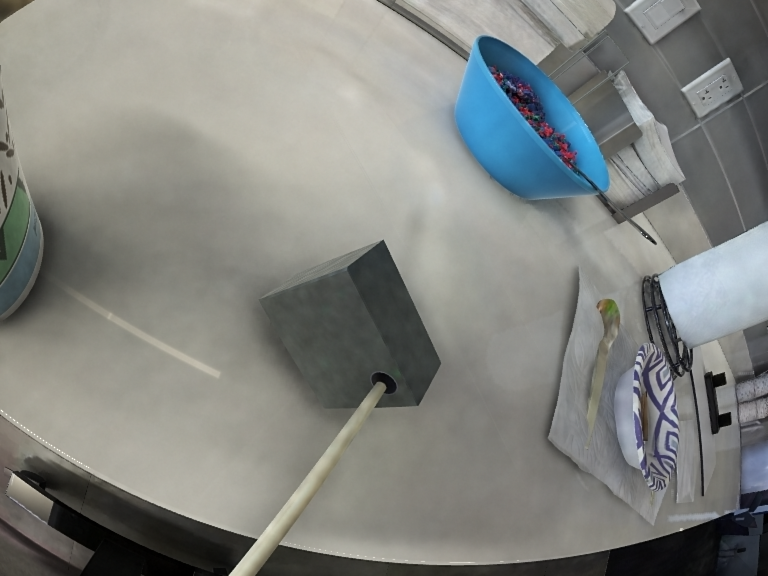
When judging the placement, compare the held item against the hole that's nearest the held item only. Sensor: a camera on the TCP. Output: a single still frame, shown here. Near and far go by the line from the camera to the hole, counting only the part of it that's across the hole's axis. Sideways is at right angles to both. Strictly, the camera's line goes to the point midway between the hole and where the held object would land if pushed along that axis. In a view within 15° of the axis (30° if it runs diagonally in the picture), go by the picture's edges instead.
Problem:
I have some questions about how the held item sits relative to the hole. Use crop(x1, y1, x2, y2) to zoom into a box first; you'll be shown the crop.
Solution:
crop(330, 350, 430, 450)
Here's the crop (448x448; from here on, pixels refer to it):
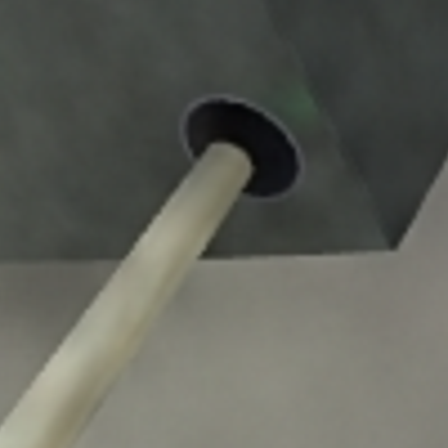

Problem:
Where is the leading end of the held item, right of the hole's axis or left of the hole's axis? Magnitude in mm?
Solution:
left, 0.2 mm

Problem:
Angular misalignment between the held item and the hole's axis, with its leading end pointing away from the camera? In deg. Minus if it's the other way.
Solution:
-11

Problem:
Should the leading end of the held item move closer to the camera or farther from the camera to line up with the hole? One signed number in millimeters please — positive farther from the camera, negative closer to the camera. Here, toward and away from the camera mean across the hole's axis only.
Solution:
0.0

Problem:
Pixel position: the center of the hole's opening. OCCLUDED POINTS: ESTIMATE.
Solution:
x=241, y=149

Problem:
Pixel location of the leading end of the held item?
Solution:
x=234, y=153

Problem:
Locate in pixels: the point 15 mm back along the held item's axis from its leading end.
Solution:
x=120, y=318

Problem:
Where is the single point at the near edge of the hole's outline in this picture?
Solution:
x=265, y=115

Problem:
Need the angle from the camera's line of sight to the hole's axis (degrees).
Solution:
50°

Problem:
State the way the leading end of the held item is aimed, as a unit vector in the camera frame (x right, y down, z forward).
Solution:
[0.49, -0.57, 0.66]

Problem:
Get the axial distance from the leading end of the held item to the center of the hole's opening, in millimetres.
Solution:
0.7 mm

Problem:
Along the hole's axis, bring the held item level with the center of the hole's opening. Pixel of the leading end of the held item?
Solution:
x=239, y=147
